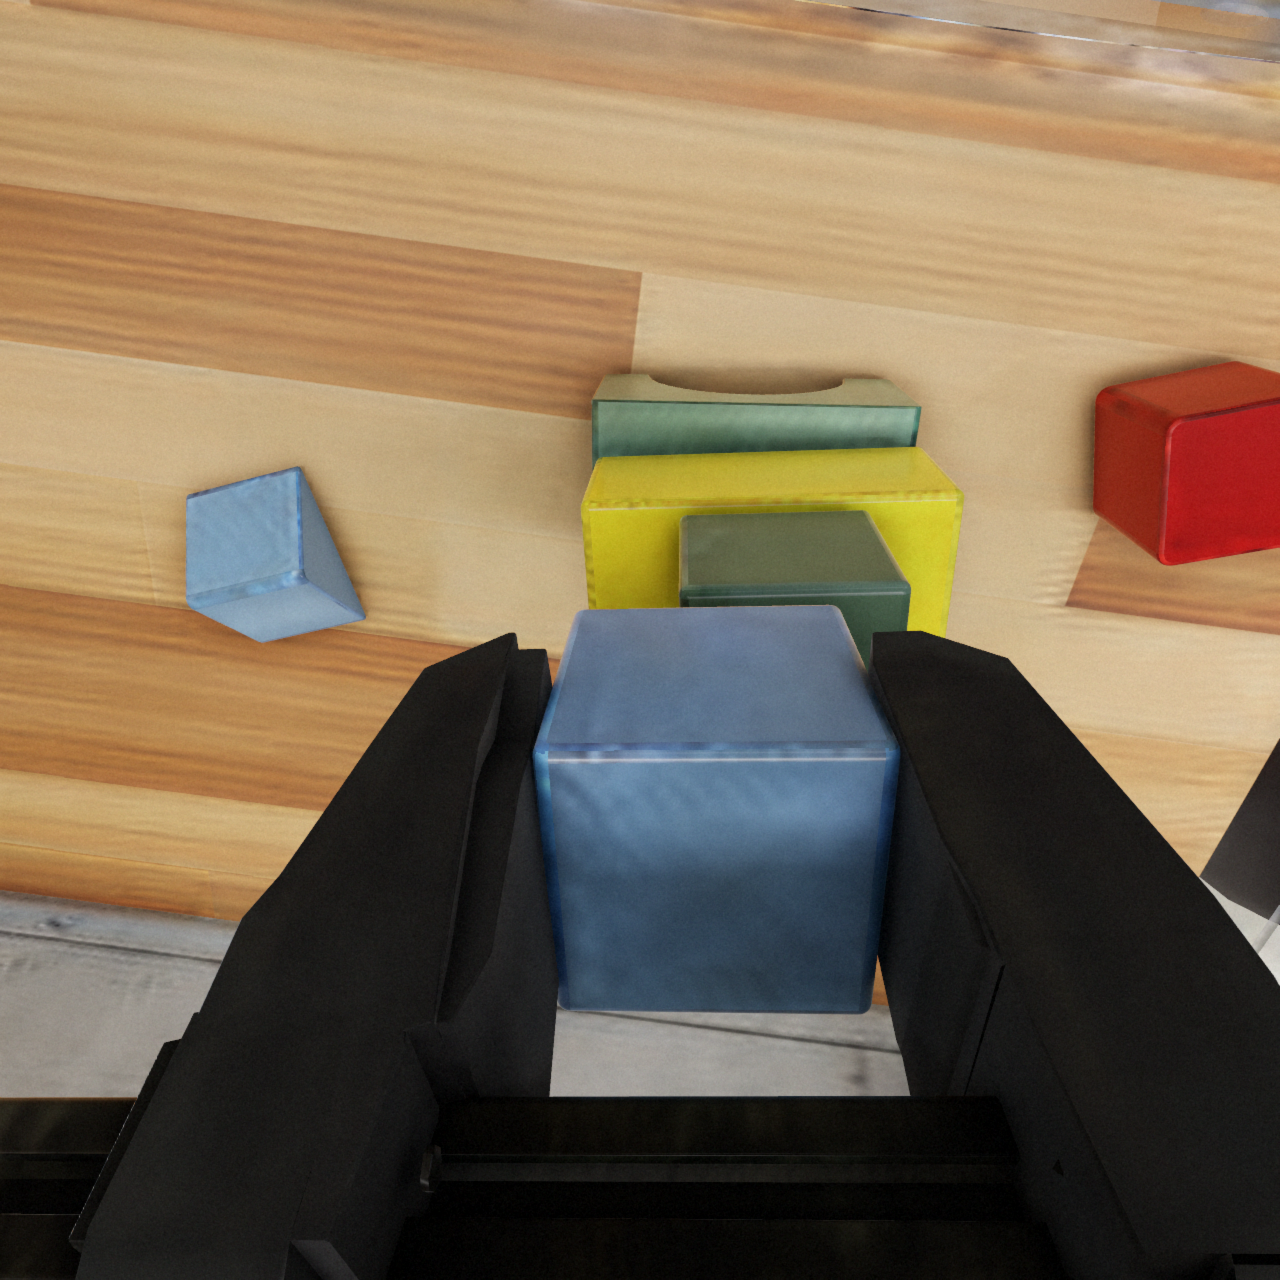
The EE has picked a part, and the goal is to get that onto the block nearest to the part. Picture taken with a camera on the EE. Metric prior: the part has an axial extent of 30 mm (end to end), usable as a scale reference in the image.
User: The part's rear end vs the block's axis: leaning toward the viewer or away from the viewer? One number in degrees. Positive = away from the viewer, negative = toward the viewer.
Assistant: -3
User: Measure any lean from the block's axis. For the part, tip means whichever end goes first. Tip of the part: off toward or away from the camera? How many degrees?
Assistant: Away, 3°
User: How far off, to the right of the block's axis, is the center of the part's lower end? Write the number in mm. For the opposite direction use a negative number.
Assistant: -11
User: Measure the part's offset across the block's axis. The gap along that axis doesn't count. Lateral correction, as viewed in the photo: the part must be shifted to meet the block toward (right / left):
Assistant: Right
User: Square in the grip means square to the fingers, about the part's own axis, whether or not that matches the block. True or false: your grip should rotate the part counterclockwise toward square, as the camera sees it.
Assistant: True
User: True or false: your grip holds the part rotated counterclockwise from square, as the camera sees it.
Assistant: False
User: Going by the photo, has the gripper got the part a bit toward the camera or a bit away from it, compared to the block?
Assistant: A bit toward the camera, 6 mm.
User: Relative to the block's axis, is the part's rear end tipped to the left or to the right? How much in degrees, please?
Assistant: 1° right
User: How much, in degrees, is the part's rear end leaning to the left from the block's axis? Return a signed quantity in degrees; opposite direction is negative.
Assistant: -1
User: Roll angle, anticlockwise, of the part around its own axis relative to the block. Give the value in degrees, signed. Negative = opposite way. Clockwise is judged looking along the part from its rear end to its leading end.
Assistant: -1
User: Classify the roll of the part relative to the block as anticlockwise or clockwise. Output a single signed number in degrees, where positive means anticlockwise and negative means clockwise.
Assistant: -1
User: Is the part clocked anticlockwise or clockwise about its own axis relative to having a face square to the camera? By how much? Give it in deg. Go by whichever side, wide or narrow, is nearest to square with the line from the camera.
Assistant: 3° clockwise
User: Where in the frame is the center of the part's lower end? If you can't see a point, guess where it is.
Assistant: (705, 717)
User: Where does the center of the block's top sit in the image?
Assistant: (791, 688)
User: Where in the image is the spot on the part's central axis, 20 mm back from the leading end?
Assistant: (711, 822)
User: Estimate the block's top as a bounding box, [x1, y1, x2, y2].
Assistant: [677, 583, 915, 779]
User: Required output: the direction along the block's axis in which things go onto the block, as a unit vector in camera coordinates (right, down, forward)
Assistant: [0.05, -0.46, 0.89]
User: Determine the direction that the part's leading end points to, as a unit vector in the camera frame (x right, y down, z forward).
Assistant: [0.04, -0.41, 0.91]
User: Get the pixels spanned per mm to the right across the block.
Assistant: 7.6
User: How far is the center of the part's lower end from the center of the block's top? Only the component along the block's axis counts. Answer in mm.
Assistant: 14 mm
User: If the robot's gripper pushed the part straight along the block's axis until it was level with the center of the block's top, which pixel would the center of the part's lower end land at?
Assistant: (703, 660)
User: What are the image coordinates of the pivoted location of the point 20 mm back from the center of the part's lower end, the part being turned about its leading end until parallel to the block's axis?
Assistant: (709, 830)
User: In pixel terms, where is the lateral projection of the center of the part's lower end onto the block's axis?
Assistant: (804, 748)
